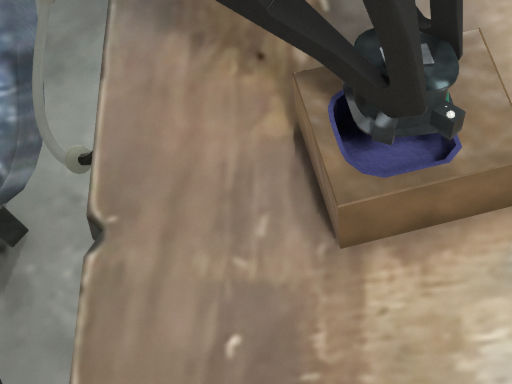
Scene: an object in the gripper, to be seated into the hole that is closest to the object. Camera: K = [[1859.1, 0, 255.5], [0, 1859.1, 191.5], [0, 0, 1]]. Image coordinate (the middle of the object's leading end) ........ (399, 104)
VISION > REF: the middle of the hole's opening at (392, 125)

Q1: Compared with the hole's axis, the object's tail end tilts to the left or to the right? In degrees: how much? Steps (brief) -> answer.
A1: Lower end at (399, 104)
10 mm back along its center line: (403, 83)
If it were straight, that would be at (398, 85)
The difference has a component of 4.7 px to the right
At about 2.98 px/mm, that's 4.7 / 2.98 = 1.6 mm
Its tail end leans asin(1.6 / 10) = 9° that way, so its lower end points to the left
Final answer: right, 9 degrees
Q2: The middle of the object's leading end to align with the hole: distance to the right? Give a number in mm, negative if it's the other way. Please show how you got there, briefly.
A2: Lower end at (399, 104), hole at (392, 125)
Gap along the axis ≈ 13.0 mm
Pushed straight in, it lands at (400, 127)
Its miss has a component of 7.7 px to the right
Scale that way ≈ 2.89 px/mm
Offset = 7.7 / 2.89 = 2.7 mm
Final answer: -2.7
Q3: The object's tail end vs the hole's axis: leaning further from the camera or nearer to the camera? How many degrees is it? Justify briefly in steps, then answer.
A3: Lower end at (399, 104)
10 mm back along its center line: (403, 83)
If it were straight, that would be at (398, 85)
The difference has a component of 2.7 px further from the camera
At about 2.31 px/mm, that's 2.7 / 2.31 = 1.2 mm
Its tail end leans asin(1.2 / 10) = 7° that way, so its lower end points nearer to the camera
Final answer: further, 7 degrees
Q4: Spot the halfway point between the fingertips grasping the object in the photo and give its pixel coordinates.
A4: (427, 88)
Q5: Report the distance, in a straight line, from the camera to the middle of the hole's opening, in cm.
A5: 64.8 cm
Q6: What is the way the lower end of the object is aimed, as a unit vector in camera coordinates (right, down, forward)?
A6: [-0.08, 0.67, 0.74]
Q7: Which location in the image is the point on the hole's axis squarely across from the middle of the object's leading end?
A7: (391, 102)
